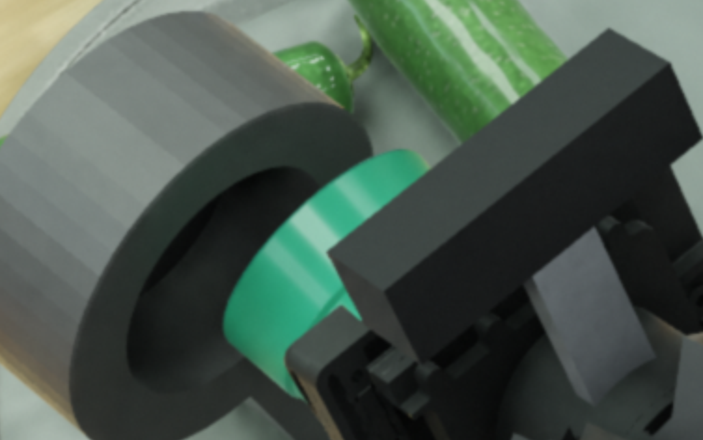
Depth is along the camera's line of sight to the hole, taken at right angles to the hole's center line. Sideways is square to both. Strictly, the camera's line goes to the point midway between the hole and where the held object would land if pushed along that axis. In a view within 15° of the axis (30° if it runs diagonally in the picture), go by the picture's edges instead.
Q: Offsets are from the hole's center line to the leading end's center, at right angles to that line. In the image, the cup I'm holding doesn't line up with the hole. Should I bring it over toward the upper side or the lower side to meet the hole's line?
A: lower
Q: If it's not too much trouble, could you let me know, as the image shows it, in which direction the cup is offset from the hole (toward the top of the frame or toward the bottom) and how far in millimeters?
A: Toward the top of the frame, 24.2 mm
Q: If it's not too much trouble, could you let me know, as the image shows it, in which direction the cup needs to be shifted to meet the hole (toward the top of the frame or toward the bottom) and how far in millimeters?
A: Toward the bottom of the frame, 24.2 mm
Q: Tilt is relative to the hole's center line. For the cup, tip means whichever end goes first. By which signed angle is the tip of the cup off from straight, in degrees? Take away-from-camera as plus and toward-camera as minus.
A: -9°
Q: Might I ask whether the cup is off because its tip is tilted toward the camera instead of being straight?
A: Yes
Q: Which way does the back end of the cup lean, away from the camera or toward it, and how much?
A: Away from the camera, 9 degrees.
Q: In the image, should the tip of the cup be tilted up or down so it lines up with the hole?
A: down
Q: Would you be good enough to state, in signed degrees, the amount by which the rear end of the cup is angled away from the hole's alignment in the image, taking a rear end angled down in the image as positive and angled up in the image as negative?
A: +7°
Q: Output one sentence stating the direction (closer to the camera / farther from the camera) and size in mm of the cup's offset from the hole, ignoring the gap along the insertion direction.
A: The cup is 7.4 mm farther from the camera.
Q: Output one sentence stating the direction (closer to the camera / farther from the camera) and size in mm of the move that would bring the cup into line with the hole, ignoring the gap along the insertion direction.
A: Move it 7.4 mm closer to the camera.
